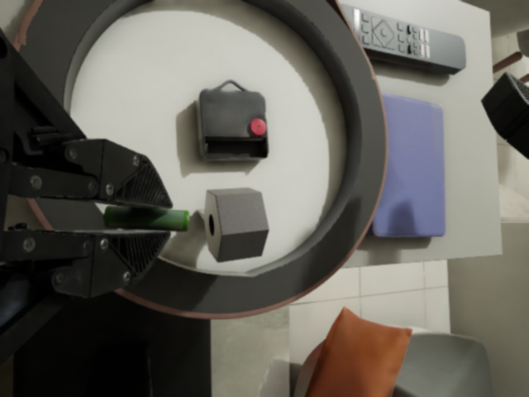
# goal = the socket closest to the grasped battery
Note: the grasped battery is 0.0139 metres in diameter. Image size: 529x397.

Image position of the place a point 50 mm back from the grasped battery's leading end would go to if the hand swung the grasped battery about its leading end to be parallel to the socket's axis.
(102, 229)
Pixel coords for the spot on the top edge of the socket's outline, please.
(210, 214)
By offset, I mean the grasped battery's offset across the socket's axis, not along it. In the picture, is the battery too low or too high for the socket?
It's too high in the picture.
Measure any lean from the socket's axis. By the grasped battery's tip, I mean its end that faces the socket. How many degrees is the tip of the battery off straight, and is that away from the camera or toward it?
7°, toward the camera
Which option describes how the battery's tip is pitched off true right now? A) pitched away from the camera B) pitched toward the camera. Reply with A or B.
B
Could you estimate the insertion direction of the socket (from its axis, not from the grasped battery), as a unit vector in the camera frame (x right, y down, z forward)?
[0.92, -0.07, 0.38]
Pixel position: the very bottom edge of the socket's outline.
(212, 236)
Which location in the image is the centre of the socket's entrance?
(211, 225)
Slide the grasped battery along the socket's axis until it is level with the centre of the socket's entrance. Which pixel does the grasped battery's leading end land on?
(211, 219)
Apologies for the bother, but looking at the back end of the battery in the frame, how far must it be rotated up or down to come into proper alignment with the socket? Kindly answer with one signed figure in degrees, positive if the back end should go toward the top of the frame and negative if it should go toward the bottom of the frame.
-9°
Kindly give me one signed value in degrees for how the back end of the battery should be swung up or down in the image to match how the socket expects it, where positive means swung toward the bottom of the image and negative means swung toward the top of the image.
+9°
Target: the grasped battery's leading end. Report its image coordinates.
(188, 221)
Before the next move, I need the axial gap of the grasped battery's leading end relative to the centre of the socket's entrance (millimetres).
14.7 mm
